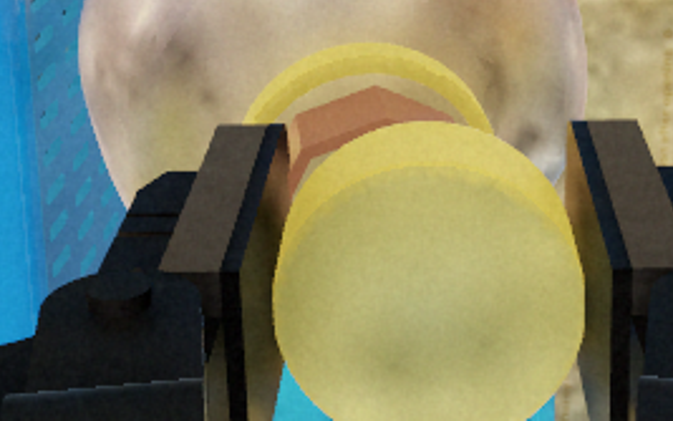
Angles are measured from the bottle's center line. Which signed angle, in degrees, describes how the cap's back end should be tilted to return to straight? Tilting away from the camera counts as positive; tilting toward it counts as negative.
+3.9°
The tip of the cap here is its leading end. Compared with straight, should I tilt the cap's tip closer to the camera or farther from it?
Closer to the camera.
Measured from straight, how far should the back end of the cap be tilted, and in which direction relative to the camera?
3.9°, away from the camera
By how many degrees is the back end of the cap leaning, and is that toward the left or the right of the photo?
6.7°, toward the left.
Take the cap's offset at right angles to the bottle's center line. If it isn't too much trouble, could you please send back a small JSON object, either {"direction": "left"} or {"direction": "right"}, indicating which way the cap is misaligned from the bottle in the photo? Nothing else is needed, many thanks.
{"direction": "right"}
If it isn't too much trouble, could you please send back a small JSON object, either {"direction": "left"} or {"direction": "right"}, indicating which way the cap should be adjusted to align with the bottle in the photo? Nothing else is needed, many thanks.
{"direction": "left"}
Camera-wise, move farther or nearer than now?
Nearer
